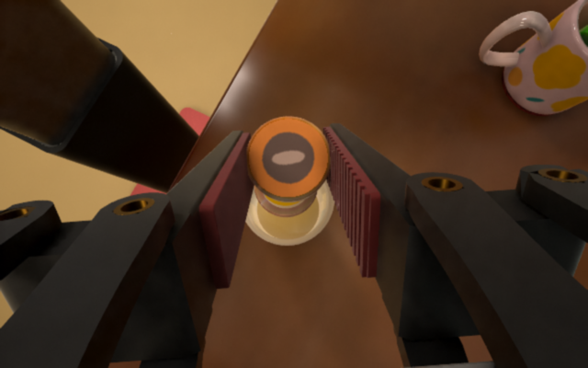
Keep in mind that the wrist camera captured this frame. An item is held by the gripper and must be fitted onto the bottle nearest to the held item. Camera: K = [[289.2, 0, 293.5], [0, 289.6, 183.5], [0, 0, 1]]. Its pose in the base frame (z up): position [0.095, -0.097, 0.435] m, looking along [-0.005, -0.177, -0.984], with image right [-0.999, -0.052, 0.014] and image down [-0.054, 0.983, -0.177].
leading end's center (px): (289, 163)
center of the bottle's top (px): (286, 183)
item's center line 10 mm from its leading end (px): (288, 159)
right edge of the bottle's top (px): (317, 183)
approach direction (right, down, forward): [-0.01, 0.18, 0.98]
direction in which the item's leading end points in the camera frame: [0.00, 0.09, 1.00]
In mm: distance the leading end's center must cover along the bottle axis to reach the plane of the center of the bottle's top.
Unclear when looking along the axis: roughly 23 to 40 mm. A look from the side would settle it.
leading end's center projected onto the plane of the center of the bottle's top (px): (289, 179)
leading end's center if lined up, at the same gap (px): (284, 168)
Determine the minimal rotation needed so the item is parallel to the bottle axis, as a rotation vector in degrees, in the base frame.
[5, -1, 0]
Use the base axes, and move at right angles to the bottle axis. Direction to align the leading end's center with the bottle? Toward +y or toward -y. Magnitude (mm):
2.4 mm +y
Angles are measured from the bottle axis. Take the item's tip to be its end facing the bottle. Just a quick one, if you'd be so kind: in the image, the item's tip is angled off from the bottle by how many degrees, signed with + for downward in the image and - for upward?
-5.2°
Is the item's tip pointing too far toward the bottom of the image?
No
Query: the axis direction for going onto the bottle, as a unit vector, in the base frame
[0.00, 0.00, -1.00]
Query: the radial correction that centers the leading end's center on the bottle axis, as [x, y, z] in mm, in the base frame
[1.6, 2.4, 0.0]
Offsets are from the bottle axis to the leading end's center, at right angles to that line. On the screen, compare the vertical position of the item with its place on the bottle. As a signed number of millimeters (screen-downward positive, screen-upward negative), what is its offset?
-2.3 mm
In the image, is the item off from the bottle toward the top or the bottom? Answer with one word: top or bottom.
top
